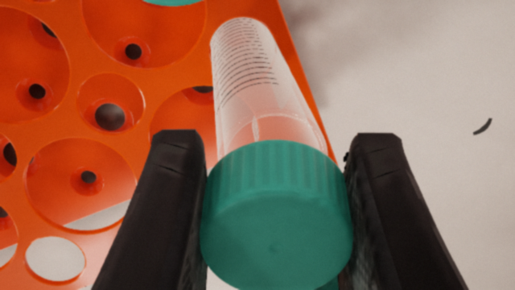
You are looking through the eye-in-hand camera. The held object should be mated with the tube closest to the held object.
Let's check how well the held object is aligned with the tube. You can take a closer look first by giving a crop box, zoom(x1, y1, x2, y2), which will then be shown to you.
zoom(120, 0, 410, 290)
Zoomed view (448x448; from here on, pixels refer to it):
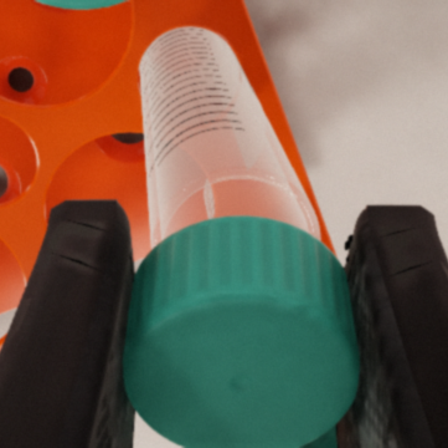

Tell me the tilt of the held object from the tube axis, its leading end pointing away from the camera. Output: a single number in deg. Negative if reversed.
-10

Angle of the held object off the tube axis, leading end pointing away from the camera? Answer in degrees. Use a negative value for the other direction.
-10

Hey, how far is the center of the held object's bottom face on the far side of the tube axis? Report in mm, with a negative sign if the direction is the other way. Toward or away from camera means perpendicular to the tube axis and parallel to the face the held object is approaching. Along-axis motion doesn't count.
5

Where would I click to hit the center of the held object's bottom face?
(239, 303)

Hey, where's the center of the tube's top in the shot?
(236, 247)

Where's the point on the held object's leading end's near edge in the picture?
(214, 215)

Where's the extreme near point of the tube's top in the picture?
(217, 169)

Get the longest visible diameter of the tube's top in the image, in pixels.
171

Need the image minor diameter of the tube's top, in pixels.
152

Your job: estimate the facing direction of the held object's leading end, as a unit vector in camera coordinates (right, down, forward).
[0.01, -0.59, 0.81]

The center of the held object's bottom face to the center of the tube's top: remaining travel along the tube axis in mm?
2 mm

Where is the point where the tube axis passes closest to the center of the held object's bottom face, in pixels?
(239, 259)

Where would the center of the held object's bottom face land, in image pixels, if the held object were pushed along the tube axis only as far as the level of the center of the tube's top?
(237, 291)
